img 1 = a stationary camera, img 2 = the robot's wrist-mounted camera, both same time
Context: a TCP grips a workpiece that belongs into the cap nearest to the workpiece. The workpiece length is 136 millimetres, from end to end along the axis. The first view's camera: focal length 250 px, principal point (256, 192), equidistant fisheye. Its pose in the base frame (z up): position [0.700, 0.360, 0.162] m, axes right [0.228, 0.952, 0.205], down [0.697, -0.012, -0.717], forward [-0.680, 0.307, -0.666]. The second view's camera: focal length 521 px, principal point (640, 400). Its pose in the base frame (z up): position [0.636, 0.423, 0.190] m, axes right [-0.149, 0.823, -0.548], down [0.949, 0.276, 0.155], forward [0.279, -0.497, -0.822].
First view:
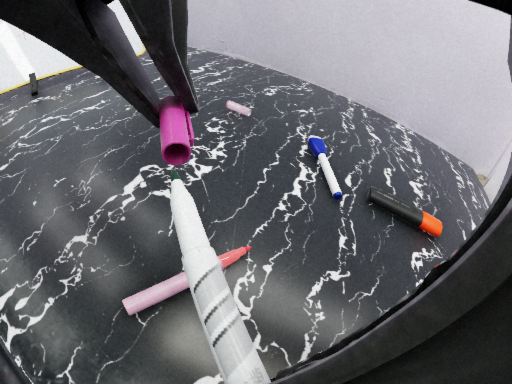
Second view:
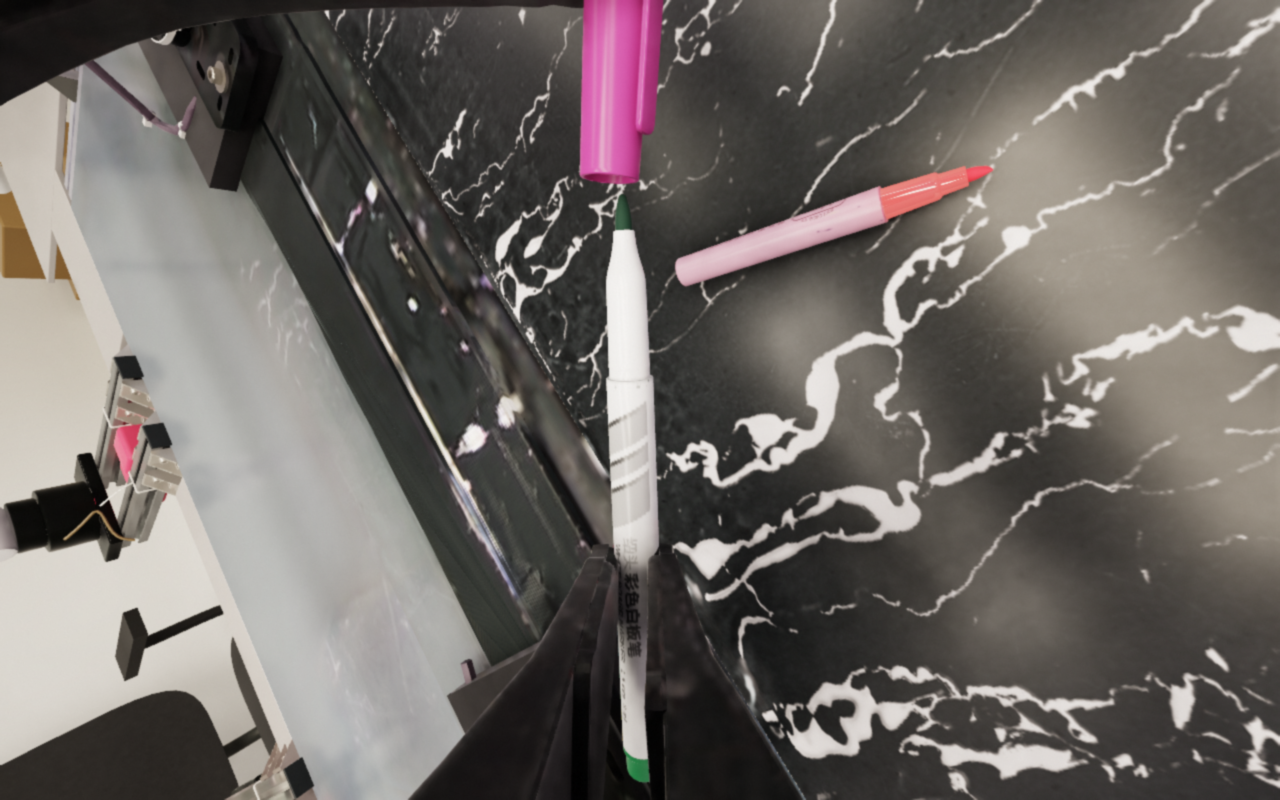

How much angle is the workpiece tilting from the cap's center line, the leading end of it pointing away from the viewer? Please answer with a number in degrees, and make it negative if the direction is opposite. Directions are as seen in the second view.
+1

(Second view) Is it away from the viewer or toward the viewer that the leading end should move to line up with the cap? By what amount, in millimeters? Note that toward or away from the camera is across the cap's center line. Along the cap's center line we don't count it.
toward, 5.7 mm

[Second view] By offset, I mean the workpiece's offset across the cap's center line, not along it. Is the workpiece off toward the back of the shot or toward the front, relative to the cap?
Toward the back

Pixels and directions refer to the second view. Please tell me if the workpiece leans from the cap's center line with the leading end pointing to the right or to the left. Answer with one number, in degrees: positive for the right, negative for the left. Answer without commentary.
-6

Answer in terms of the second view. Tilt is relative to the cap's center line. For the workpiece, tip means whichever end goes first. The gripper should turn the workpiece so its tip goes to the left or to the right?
So the tip goes to the right.

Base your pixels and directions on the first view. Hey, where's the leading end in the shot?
(173, 170)

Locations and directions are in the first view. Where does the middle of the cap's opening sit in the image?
(176, 154)

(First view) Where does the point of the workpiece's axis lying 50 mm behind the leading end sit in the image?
(213, 299)

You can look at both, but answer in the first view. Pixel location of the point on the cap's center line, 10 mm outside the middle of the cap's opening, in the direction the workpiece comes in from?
(178, 172)

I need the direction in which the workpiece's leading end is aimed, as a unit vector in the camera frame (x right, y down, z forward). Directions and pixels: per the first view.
[-0.39, -0.72, 0.58]

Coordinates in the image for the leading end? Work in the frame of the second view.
(622, 193)

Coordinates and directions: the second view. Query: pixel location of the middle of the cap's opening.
(609, 178)

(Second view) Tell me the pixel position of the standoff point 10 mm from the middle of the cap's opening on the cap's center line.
(606, 236)

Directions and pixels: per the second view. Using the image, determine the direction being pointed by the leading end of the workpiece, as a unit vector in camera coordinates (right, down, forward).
[-0.03, -0.97, -0.22]

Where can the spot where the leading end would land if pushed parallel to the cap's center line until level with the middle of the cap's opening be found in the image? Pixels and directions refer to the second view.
(622, 184)

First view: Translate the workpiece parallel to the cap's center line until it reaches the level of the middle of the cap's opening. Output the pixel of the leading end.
(172, 167)

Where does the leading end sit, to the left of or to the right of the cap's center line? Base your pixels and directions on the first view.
left

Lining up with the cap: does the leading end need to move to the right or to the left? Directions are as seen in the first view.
right
